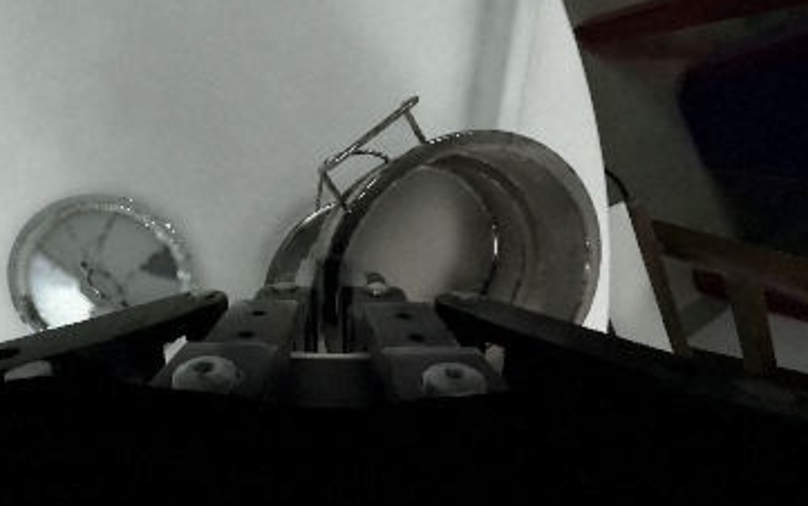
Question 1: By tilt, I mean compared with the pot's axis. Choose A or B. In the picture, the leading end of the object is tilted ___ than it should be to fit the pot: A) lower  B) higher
B

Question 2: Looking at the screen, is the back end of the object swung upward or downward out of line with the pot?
downward

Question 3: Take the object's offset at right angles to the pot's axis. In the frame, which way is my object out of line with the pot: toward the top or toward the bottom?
top

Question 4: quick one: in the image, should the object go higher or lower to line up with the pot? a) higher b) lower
b

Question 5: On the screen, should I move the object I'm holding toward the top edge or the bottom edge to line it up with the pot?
bottom

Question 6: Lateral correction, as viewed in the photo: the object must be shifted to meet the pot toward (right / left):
Left

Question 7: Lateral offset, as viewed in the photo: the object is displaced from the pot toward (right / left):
Right

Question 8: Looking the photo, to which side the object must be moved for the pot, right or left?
Left

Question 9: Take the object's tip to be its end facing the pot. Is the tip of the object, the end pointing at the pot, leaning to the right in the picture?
No
